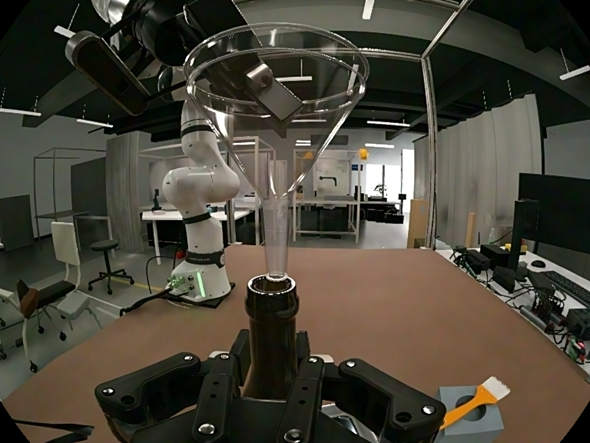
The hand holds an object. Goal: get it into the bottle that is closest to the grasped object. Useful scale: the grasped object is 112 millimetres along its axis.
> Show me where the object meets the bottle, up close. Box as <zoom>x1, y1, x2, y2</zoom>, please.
<zoom>220, 190, 330, 300</zoom>
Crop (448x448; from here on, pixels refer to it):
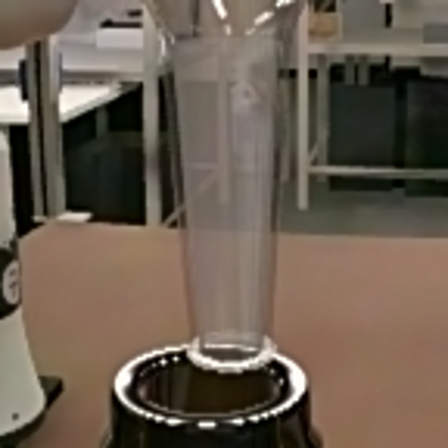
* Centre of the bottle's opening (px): (209, 381)
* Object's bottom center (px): (231, 356)
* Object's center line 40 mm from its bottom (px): (225, 63)
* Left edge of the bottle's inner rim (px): (139, 382)
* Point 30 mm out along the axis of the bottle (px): (204, 176)
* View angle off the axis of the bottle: 65.8 degrees
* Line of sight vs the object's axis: 66.9 degrees
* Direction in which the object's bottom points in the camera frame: [0.00, 0.99, 0.17]
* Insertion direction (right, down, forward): [0.00, 0.99, 0.16]
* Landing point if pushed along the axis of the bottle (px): (232, 392)
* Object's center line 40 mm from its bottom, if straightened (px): (227, 63)
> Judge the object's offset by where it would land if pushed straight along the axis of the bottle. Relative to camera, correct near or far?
Far
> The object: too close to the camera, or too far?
Too close
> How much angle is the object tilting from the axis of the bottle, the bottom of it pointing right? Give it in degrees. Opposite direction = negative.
0.4
